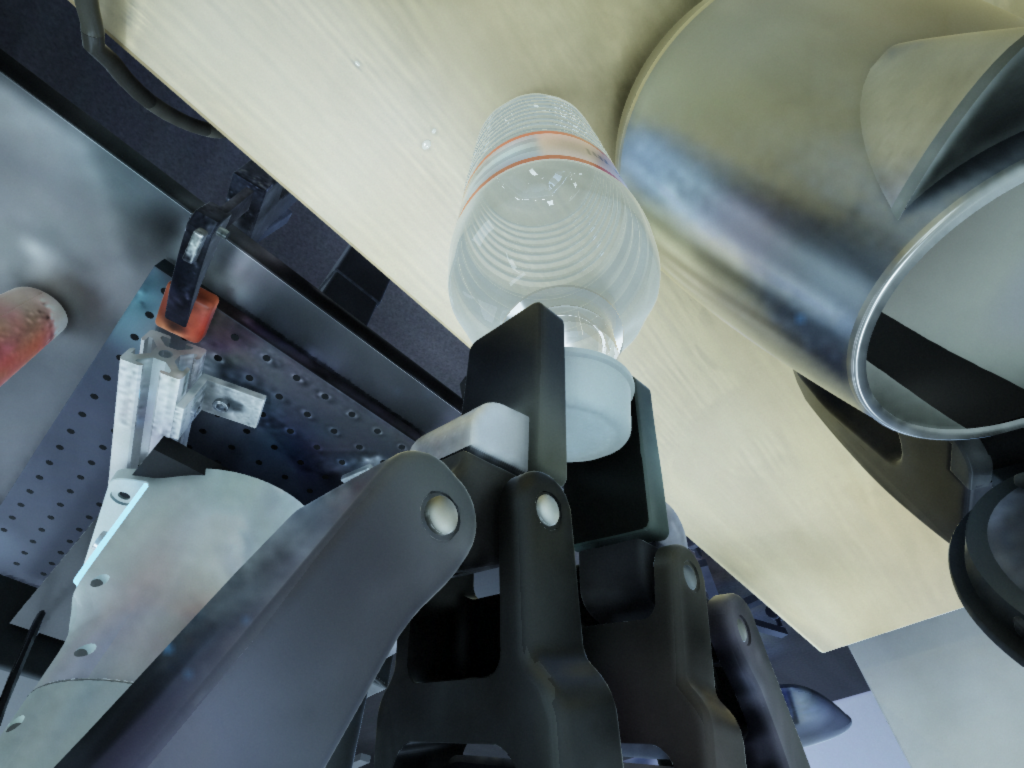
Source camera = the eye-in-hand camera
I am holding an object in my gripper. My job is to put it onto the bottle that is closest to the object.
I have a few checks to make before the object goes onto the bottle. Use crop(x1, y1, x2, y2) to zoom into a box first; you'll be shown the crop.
crop(470, 300, 650, 480)
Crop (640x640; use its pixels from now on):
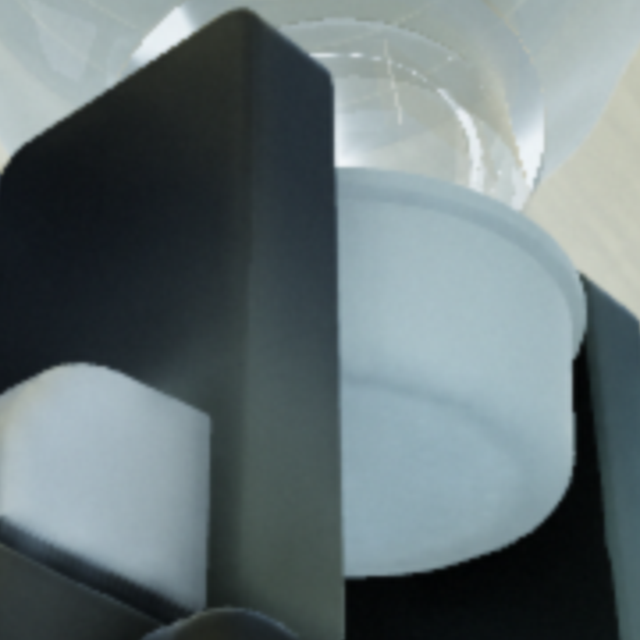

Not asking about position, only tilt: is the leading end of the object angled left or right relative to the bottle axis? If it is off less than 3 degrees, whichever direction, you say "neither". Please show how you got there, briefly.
Leading end at (345, 310)
10 mm back along its center line: (341, 451)
If it were straight, that would be at (360, 417)
The difference has a component of 23.7 px left
At about 17.29 px/mm, that's 23.7 / 17.29 = 1.4 mm
Its rear end leans asin(1.4 / 10) = 8° that way, so its leading end points right
Answer: right

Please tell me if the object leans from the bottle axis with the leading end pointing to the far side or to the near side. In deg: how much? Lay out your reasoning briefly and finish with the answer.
Leading end at (345, 310)
10 mm back along its center line: (341, 451)
If it were straight, that would be at (360, 417)
The difference has a component of 37.8 px to the far side
At about 12.83 px/mm, that's 37.8 / 12.83 = 2.9 mm
Its rear end leans asin(2.9 / 10) = 17° that way, so its leading end points to the near side
Answer: 17 degrees to the near side

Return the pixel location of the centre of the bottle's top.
(337, 249)

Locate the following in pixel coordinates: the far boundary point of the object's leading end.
(370, 429)

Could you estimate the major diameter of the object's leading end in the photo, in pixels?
472

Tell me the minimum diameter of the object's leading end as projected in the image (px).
264

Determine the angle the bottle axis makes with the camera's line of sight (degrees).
36

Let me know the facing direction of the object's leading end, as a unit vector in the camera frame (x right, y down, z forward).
[0.08, -0.82, 0.56]

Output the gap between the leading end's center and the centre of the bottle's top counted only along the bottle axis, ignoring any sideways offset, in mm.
5.3

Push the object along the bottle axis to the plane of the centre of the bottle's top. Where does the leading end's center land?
(337, 260)

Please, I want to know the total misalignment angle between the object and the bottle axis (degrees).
19
